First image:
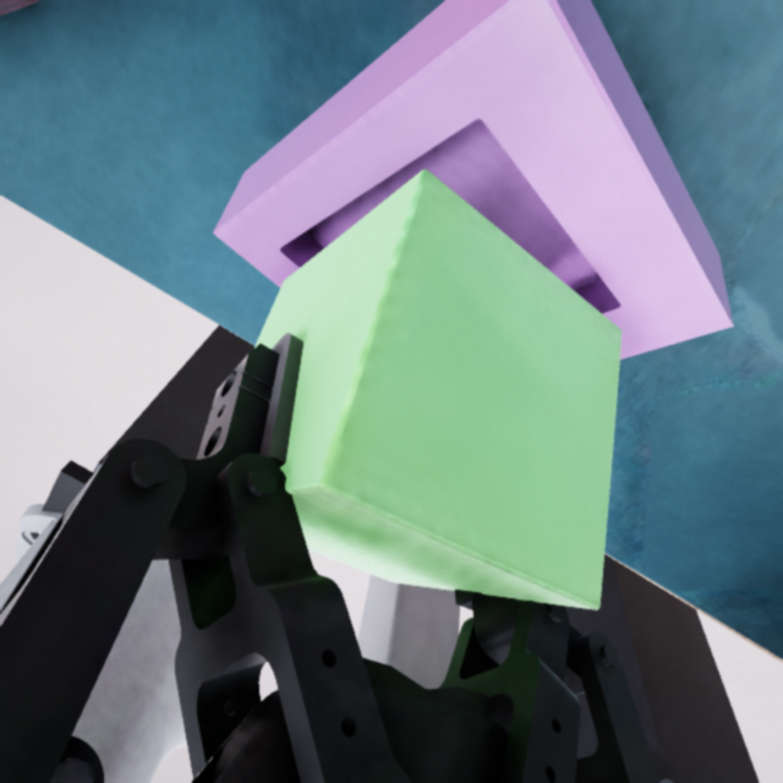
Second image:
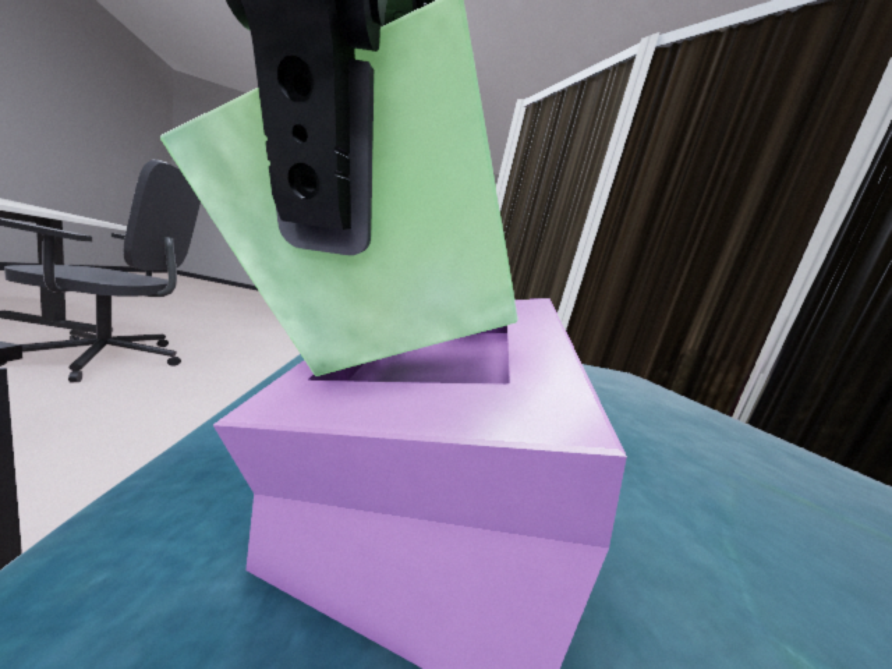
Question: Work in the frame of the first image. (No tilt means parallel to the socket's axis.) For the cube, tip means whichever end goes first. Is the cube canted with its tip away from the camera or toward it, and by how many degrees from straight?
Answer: Tip toward the camera, 9°
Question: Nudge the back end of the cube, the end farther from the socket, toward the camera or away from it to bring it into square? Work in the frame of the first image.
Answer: Toward the camera
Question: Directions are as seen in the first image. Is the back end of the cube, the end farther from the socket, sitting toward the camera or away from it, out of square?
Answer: Away from it
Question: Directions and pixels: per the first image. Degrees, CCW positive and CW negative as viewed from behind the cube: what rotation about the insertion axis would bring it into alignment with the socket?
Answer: -10°
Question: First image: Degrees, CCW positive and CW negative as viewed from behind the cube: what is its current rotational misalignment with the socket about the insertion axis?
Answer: 10°
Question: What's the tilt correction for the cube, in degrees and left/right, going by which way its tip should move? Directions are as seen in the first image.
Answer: 5° left
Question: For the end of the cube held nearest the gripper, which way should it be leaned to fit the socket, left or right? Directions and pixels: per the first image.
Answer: right
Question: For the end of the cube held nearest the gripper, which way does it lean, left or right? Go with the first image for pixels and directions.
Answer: left
